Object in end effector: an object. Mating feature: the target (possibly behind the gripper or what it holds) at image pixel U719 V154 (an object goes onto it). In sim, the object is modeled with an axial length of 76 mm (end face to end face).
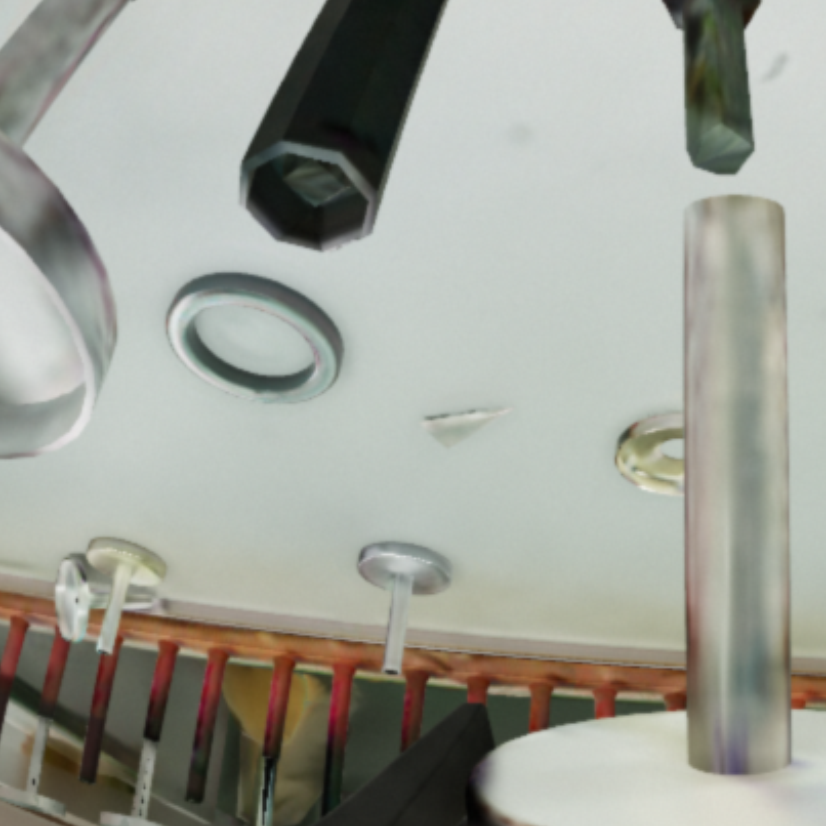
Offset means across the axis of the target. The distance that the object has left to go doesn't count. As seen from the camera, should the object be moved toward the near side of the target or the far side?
near
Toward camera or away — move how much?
0.8 mm toward the camera.
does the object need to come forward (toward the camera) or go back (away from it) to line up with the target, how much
forward, 0.8 mm
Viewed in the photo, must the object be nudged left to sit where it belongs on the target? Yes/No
Yes
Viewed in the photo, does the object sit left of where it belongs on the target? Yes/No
No
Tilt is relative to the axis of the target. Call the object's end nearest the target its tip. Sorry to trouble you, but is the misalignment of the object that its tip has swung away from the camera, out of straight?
No
